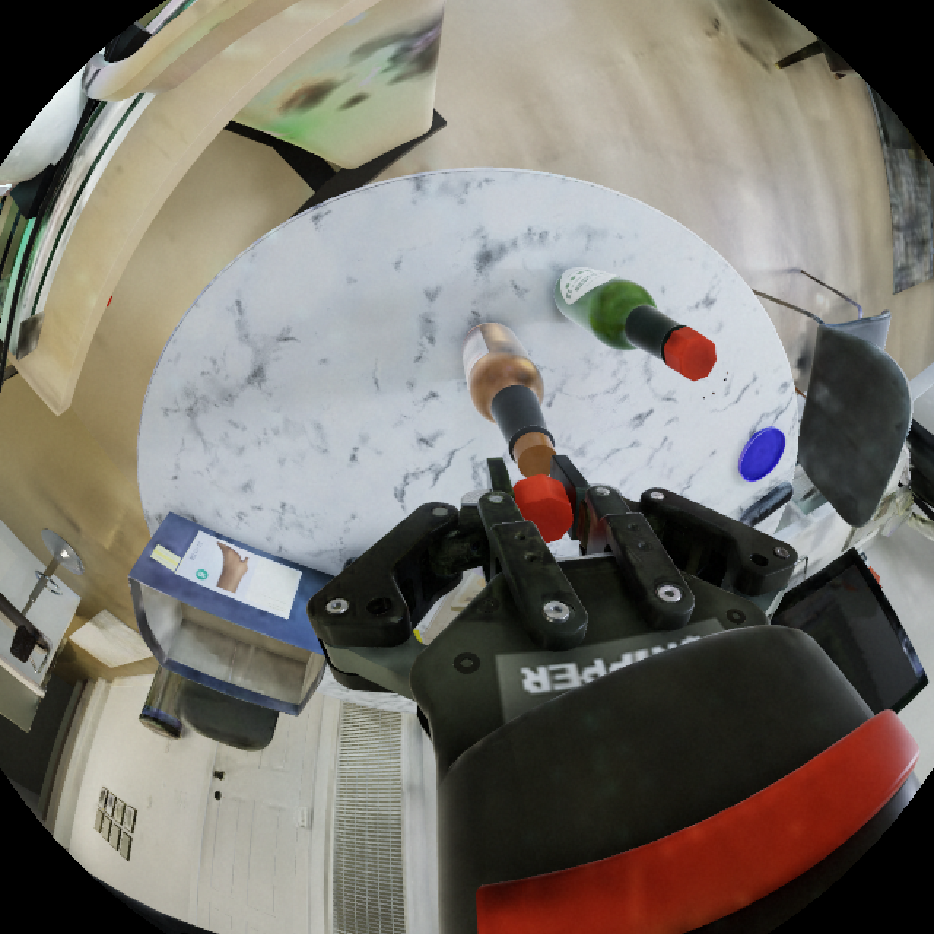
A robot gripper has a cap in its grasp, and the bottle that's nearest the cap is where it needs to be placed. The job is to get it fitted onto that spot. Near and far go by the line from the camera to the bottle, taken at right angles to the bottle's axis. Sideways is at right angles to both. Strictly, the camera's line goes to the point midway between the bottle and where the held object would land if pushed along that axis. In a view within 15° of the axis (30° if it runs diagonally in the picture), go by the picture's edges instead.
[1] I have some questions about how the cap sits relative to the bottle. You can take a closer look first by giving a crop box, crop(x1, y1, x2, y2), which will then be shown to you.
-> crop(450, 390, 620, 560)
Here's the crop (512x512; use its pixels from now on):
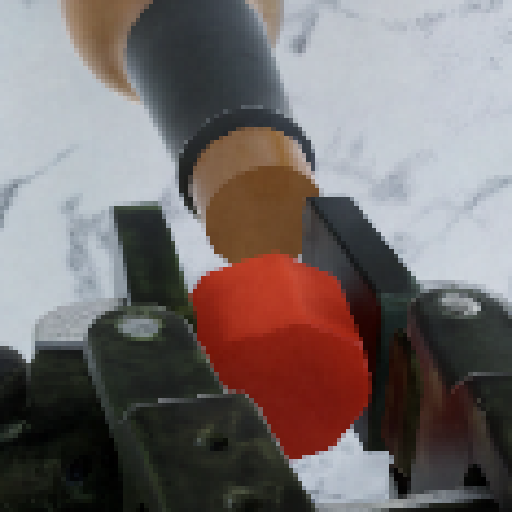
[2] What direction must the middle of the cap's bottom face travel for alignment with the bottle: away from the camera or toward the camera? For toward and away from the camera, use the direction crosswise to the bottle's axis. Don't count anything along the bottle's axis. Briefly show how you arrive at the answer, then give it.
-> Leading end at (259, 331), bottle at (265, 218)
Gap along the axis ≈ 35.8 mm
Pushed straight on, it lands at (211, 186)
Its miss has a component of 49.0 px toward the camera
Scale that way ≈ 5.14 px/mm
Offset = 49.0 / 5.14 = 9.5 mm
So: away
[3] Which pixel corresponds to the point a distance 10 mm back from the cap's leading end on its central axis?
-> (275, 377)
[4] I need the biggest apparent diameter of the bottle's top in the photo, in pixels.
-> 125
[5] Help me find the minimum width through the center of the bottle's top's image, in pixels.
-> 100
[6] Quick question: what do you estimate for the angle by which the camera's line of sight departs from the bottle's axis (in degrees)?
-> 37
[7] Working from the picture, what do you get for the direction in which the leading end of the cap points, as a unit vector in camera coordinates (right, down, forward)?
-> [-0.06, -0.50, 0.86]
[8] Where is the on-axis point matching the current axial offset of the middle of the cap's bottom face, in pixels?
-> (320, 364)
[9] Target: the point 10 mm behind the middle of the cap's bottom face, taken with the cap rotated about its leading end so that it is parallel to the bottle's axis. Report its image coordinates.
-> (275, 382)
